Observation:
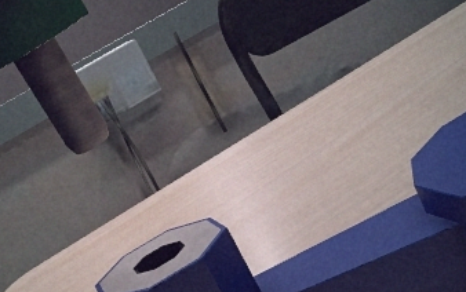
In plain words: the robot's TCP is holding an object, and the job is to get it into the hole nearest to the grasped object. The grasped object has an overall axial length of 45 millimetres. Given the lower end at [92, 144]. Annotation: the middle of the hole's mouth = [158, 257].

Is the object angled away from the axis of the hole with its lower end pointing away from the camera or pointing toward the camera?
away

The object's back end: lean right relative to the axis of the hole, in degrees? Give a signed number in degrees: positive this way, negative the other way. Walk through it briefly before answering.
Lower end at [92, 144]
30 mm back along its center line: [27, 39]
If it were straight, that would be at [31, 36]
The difference has a component of 5.1 px left
At about 4.18 px/mm, that's 5.1 / 4.18 = 1.2 mm
Its back end leans asin(1.2 / 30) = 2° that way, so its lower end points right
Answer: -2

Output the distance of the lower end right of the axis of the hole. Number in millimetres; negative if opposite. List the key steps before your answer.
Lower end at [92, 144], hole at [158, 257]
Gap along the axis ≈ 33.1 mm
Pushed straight in, it lands at [154, 254]
Its miss has a component of 2.3 px left
Scale that way ≈ 3.87 px/mm
Offset = 2.3 / 3.87 = 0.6 mm
Answer: -0.6

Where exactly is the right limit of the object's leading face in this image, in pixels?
[110, 133]

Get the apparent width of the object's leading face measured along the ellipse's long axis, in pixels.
42

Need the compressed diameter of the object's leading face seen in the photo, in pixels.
8

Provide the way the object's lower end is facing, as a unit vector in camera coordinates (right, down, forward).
[0.49, 0.81, 0.31]

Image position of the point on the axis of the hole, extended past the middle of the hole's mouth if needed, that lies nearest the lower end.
[95, 145]
